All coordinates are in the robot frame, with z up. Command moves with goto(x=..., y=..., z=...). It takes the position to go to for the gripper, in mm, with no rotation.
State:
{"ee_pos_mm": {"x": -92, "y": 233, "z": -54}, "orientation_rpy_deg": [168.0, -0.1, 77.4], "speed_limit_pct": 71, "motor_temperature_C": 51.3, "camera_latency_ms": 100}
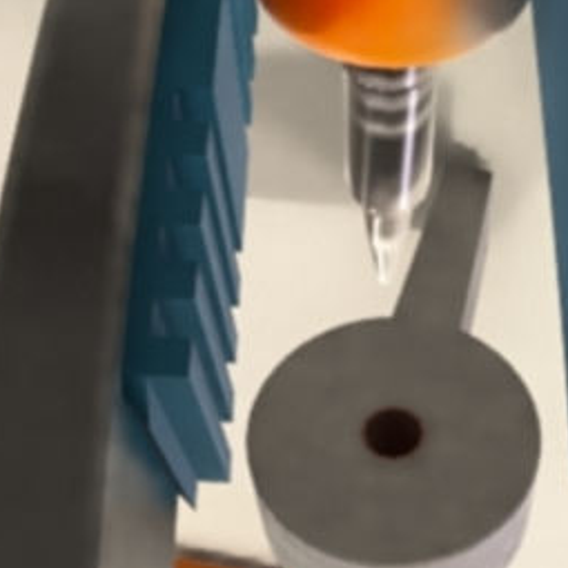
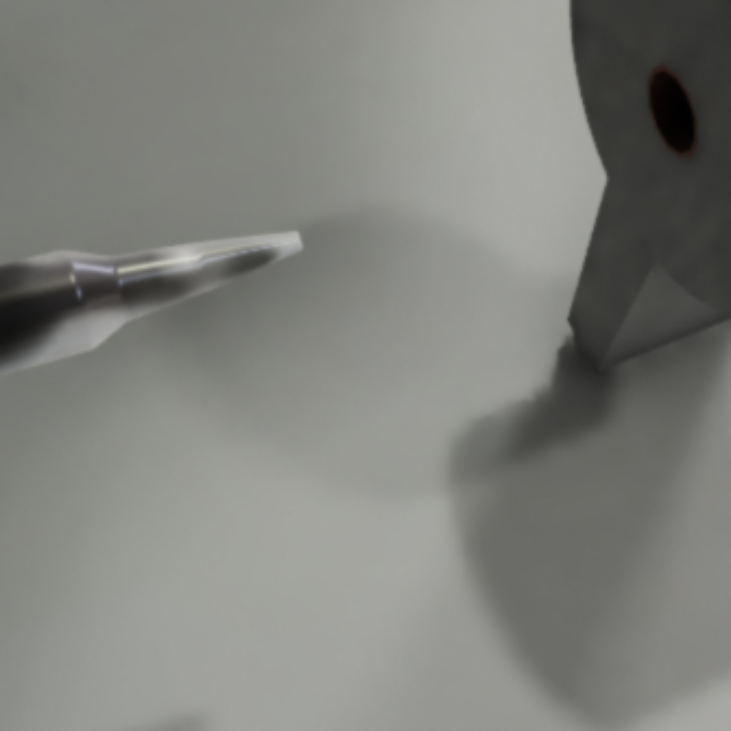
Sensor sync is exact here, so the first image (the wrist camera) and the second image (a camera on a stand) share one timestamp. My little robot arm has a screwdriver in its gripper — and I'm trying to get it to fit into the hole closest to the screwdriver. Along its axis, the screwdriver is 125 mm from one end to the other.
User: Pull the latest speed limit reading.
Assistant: 71%
